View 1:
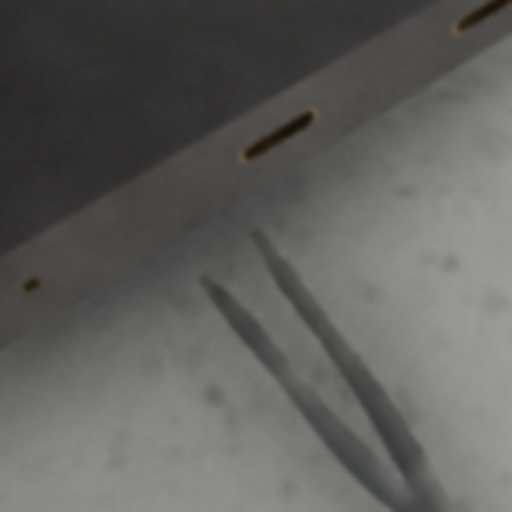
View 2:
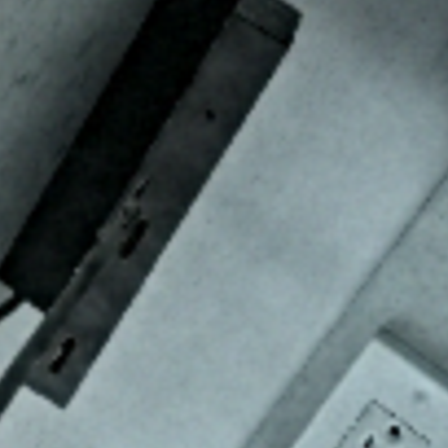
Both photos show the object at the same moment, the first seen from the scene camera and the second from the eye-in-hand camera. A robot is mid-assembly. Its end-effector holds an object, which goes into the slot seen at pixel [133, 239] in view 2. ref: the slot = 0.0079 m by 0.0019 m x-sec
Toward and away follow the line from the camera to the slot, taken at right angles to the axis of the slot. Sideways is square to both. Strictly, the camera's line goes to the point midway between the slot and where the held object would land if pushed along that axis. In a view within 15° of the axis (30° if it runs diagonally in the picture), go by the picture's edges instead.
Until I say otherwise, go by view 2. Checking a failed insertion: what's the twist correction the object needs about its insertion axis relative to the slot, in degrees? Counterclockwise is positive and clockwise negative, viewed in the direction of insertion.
-16.6°
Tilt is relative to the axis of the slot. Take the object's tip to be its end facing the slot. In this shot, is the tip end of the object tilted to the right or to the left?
It's tilted to the right.
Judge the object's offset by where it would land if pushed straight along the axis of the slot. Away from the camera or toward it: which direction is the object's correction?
Away from the camera.
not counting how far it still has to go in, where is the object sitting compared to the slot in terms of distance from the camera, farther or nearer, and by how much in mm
nearer, 9.9 mm
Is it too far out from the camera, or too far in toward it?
Too far in toward the camera, 9.9 mm.
